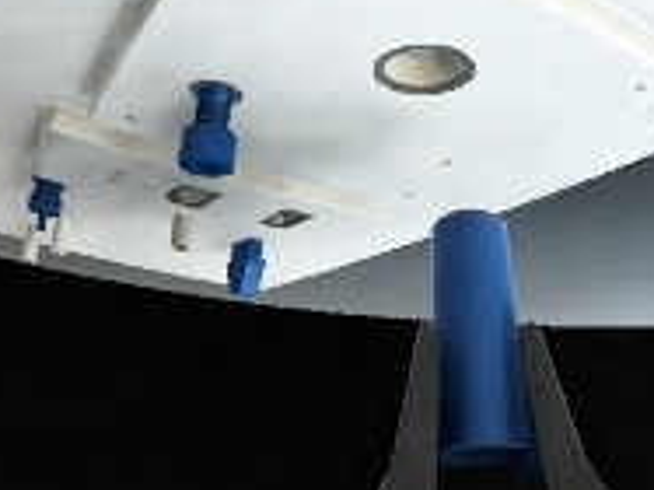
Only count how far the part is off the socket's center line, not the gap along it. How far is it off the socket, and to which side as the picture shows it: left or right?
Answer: 8.5 mm to the right

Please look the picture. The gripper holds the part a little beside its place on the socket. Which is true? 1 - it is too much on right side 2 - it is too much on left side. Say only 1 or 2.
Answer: 1

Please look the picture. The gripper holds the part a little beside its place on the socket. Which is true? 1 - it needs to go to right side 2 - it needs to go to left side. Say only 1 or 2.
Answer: 2

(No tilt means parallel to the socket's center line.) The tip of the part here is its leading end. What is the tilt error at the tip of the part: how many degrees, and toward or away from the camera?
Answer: 18.3° away from the camera

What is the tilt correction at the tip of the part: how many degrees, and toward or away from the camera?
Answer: 18.3° toward the camera

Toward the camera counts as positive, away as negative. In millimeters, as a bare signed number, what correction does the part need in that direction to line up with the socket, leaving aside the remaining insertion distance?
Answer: 13.8
